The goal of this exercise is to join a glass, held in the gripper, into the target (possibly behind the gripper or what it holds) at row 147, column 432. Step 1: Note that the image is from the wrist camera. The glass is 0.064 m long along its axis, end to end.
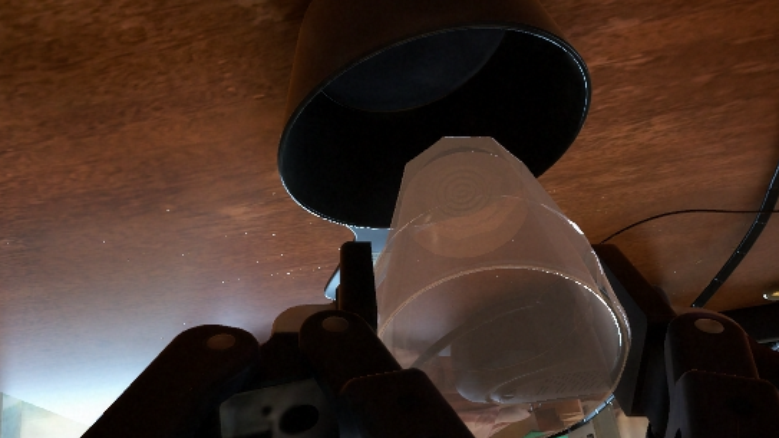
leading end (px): (461, 190)
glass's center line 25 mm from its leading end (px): (473, 246)
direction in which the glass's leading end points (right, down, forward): [0.02, -0.60, 0.80]
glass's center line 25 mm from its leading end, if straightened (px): (479, 277)
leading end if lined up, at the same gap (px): (439, 187)
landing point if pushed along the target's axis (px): (453, 150)
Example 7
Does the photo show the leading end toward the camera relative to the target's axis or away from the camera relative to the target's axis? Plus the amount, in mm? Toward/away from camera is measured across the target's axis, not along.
3.9 mm away
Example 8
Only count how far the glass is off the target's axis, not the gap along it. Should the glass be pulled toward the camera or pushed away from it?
pulled
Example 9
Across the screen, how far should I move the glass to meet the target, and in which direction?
5.4 mm to the left
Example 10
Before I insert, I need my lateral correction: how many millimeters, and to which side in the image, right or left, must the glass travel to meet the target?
5.4 mm, left
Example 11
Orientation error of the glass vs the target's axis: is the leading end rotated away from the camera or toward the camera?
away
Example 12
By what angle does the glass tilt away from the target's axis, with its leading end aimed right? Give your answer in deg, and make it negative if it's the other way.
0
